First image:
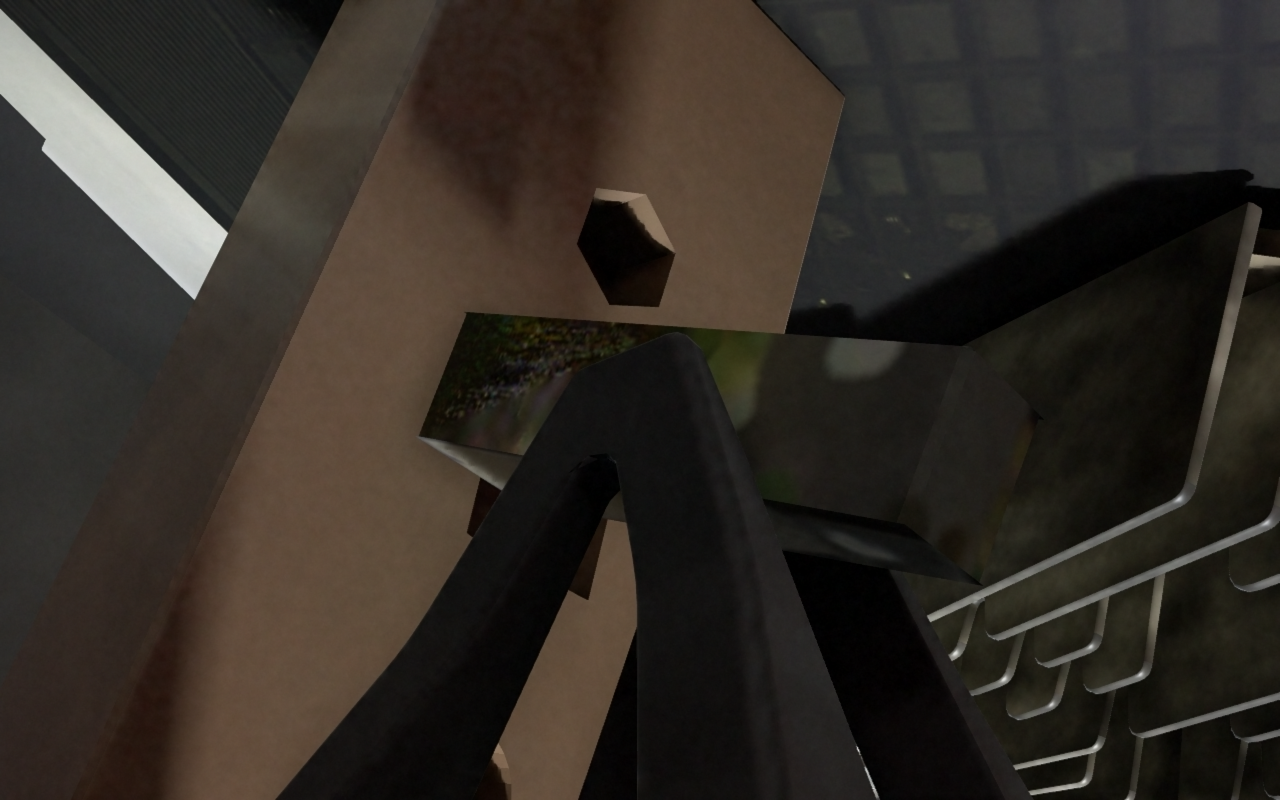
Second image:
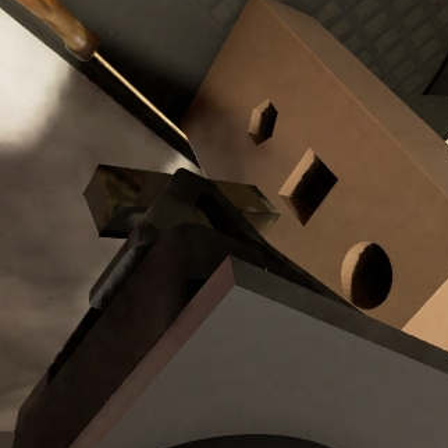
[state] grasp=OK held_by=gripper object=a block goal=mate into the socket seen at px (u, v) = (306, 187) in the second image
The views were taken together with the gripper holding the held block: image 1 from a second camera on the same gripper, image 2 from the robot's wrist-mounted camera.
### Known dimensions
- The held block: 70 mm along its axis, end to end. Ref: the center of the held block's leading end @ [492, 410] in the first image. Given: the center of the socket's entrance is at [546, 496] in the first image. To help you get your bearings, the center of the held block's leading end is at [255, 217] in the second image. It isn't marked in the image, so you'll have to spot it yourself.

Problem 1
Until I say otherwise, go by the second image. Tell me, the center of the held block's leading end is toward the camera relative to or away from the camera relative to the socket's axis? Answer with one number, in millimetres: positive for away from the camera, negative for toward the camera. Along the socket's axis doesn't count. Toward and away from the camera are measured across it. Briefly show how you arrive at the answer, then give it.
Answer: The second image: leading end at [255, 217], socket at [306, 187]
The first image: leading end at [492, 410], socket at [546, 496]
Let g be the gap along the axis, d the offset away from the second image's camera, and s the offset downward in the second image
s ≈ 14.9 mm
In the second image it looks 15.8 mm out along the axis: 0.75 g + 0.66 d - 0.03 s = 15.8
In the first image it looks -11.5 mm across the axis (down is positive): -1.0 d + 0.05 s = -11.5
Solving: g = 10.9 mm, d = 12.2 mm
Final answer: +12.2

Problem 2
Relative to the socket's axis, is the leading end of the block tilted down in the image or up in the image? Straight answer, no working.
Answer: Up

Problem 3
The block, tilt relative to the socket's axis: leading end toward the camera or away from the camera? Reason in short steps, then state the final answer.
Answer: If it were straight, the block would be seen about 53° from end-on
It's seen about 42° from end-on
Its rear end leans 53 - 42 = 11° toward the camera, so its leading end points away from the camera
Final answer: Away
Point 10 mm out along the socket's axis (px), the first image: [592, 489]
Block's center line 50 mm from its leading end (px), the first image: [798, 444]
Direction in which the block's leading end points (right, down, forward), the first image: [-0.67, -0.06, 0.74]
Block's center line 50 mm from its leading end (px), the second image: [149, 207]
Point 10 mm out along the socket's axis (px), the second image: [285, 182]
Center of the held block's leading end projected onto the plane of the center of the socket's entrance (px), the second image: [277, 222]
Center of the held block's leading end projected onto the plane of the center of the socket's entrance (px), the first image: [443, 421]

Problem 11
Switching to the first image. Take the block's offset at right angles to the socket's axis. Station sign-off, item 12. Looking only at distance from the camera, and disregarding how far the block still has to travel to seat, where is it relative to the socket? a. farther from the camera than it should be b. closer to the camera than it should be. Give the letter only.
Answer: b

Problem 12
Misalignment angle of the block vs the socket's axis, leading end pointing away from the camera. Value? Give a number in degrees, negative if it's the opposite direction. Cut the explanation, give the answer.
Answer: +2

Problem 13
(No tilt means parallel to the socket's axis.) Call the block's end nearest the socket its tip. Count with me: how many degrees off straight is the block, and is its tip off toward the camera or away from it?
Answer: 2 degrees, away from the camera.
